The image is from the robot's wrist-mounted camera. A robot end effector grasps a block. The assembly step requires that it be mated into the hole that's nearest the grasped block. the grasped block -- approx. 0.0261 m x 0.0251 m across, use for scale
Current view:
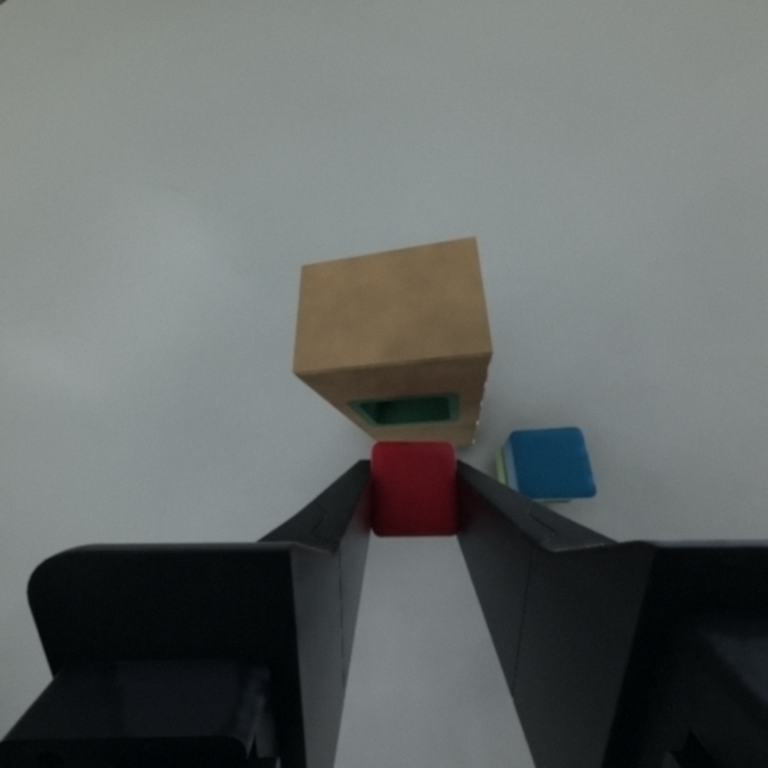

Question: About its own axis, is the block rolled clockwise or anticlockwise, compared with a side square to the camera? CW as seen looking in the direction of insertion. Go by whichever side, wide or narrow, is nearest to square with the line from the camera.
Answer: Clockwise
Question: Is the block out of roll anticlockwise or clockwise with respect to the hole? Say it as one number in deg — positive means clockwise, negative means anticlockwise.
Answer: 16
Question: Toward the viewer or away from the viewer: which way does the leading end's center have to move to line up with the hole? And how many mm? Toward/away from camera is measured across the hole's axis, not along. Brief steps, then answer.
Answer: Leading end at (408, 444), hole at (408, 412)
Gap along the axis ≈ 11.9 mm
Pushed straight in, it lands at (407, 409)
Its miss has a component of 2.5 px toward the viewer
Scale that way ≈ 0.8 px/mm
Offset = 2.5 / 0.8 = 3.1 mm
Final answer: Away, 3.1 mm
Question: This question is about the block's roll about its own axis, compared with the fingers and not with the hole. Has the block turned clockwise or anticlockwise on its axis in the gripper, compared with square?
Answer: Clockwise
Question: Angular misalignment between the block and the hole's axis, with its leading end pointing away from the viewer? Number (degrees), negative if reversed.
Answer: -5
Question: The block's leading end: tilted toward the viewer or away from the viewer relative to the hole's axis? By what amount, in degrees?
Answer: Toward, 5°
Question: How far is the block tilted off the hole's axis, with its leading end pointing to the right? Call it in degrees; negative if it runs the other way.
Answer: 1
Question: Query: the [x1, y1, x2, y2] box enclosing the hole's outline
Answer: [356, 395, 450, 424]
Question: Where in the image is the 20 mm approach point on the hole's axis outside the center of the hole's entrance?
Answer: (410, 470)
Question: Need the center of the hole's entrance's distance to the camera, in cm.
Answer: 11.8 cm
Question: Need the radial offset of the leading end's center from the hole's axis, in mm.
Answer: 3.2 mm
